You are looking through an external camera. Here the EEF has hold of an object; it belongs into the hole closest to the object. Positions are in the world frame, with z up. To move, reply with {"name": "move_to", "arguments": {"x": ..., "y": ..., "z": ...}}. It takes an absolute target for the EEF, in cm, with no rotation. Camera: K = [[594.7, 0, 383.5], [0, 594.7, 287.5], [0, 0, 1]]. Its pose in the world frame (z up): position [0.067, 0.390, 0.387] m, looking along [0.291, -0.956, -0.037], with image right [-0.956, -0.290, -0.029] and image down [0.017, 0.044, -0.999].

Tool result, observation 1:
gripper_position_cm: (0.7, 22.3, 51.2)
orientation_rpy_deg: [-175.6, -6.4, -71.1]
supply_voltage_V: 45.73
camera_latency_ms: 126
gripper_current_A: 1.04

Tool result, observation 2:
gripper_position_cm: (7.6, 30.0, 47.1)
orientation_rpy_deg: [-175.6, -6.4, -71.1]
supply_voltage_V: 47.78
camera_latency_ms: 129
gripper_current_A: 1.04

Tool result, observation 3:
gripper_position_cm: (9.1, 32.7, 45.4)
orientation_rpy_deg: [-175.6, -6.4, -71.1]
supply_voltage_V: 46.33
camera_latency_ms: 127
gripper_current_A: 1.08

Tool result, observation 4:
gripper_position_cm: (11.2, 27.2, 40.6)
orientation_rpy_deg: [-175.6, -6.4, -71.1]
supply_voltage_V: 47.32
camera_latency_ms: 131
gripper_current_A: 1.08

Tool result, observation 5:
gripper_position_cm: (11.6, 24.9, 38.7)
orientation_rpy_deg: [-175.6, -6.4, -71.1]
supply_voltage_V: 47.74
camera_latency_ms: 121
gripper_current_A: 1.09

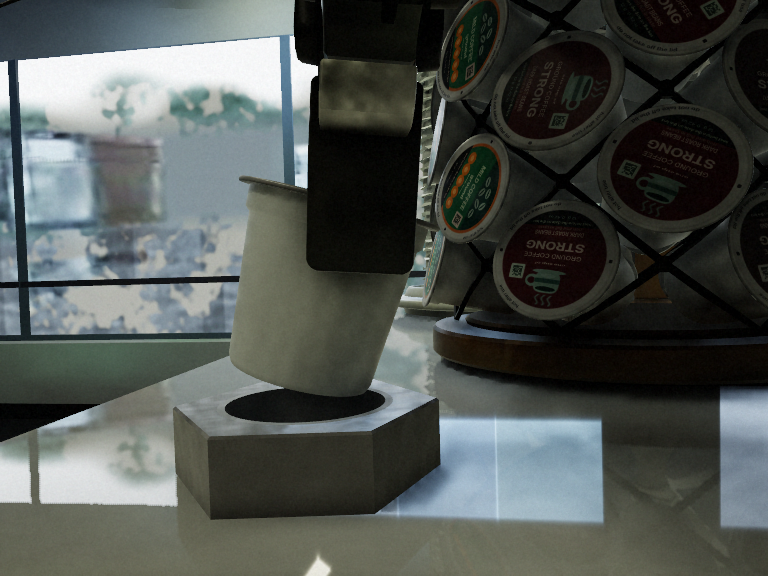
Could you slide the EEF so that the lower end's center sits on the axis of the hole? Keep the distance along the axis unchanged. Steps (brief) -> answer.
Now at (11.6, 24.9, 38.7)
Move by (-0.3, 0.3, 0.0)
x: 11.6 - 0.3 = 11.3
y: 24.9 + 0.3 = 25.2
z: 38.7 + 0.0 = 38.7
Final answer: {"name": "move_to", "arguments": {"x": 11.3, "y": 25.2, "z": 38.7}}
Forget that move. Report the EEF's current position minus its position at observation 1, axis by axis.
(10.9, 2.6, -12.5)
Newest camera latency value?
121 ms
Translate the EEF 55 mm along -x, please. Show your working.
Now at (11.6, 24.9, 38.7)
Move by (-5.5, 0.0, 0.0)
x: 11.6 - 5.5 = 6.1
y: 24.9 + 0.0 = 24.9
z: 38.7 + 0.0 = 38.7
Final answer: {"name": "move_to", "arguments": {"x": 6.1, "y": 24.9, "z": 38.7}}
